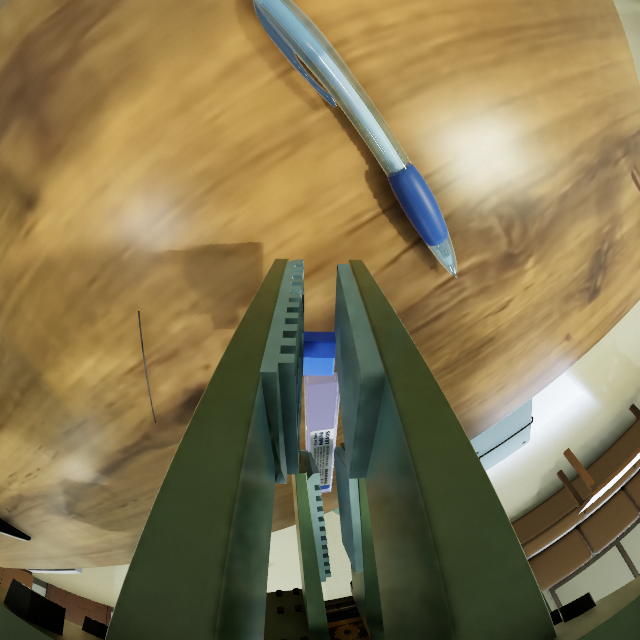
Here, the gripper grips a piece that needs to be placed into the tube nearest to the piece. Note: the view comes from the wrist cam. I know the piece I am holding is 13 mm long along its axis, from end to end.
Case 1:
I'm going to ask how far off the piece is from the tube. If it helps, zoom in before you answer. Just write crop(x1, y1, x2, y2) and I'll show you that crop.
crop(270, 300, 370, 400)
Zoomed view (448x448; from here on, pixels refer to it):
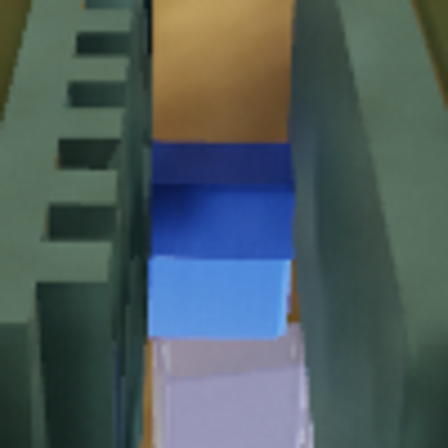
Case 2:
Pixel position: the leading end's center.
(211, 321)
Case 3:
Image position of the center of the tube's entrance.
(235, 352)
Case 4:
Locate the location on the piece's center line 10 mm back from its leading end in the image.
(214, 199)
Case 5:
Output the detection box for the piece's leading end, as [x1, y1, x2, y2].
[137, 302, 286, 341]
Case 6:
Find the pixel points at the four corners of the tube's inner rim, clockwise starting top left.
(160, 342), (298, 326), (311, 362), (168, 379)
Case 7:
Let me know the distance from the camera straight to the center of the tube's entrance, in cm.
9.4 cm
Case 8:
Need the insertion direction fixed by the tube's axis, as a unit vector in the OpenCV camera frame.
[-0.01, 0.85, 0.52]
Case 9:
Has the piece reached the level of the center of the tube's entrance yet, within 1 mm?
no
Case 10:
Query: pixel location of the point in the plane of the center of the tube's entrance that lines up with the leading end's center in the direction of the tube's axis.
(211, 369)
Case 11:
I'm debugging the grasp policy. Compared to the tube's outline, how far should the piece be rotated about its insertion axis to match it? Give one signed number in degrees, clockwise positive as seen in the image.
-10°
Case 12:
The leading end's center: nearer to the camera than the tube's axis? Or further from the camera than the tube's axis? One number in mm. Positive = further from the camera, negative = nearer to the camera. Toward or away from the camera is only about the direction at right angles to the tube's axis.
-1.7
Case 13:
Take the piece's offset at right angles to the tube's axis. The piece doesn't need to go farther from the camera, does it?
Yes, it does.
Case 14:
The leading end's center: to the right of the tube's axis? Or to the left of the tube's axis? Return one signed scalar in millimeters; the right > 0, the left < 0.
-1.5
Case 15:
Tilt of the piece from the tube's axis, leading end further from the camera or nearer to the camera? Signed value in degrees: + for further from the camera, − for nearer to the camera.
3
